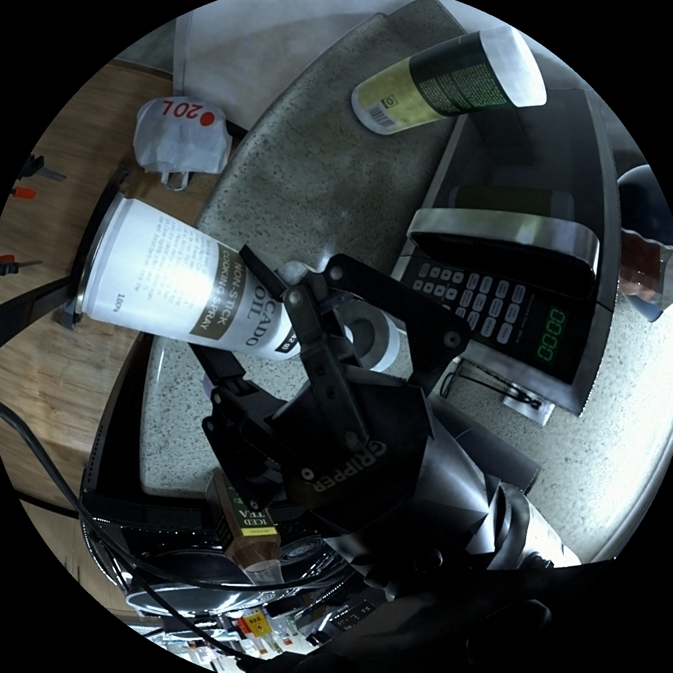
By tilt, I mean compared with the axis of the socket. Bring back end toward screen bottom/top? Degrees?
Toward screen bottom, 1.6°

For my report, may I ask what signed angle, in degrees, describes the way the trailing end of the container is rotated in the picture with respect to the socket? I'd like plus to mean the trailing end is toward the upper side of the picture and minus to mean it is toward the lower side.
+1.6°

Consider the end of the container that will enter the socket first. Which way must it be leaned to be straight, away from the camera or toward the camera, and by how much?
Away from the camera, 6.6°

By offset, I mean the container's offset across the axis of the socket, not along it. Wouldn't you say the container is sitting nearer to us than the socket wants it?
No

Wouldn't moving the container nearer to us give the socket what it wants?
Yes

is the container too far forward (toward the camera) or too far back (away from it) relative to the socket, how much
too far back, 10 mm

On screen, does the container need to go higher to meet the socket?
Yes

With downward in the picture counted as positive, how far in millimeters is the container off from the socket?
+8 mm
